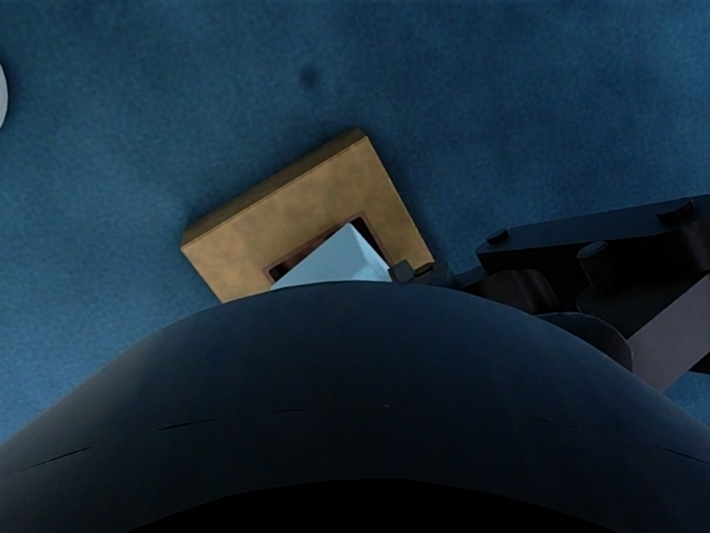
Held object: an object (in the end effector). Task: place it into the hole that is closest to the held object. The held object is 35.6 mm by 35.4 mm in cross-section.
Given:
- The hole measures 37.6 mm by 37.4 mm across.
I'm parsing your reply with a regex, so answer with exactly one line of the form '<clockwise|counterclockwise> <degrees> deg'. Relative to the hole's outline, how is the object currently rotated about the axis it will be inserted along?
counterclockwise 10 deg
